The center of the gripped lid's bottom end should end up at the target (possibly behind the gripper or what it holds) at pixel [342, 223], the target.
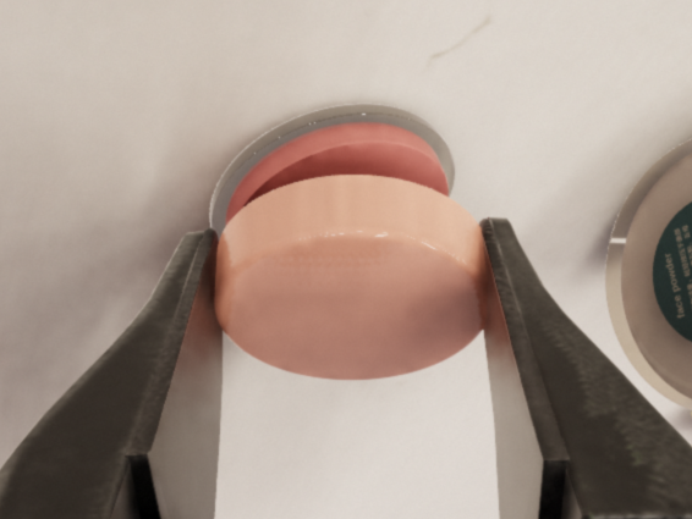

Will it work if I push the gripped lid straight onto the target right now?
No. Tilt the gripped lid's rear end 15 deg to the right, pivoting on its leading end. Then slide it straight on.
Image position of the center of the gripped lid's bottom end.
(351, 260)
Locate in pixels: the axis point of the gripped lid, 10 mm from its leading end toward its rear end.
(352, 300)
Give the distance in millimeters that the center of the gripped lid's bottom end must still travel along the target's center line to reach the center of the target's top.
9.7 mm
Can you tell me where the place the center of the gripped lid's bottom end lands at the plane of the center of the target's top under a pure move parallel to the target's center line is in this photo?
(339, 225)
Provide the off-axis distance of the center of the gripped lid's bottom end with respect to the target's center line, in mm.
0.8 mm
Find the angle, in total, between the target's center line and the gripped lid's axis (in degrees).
15 deg
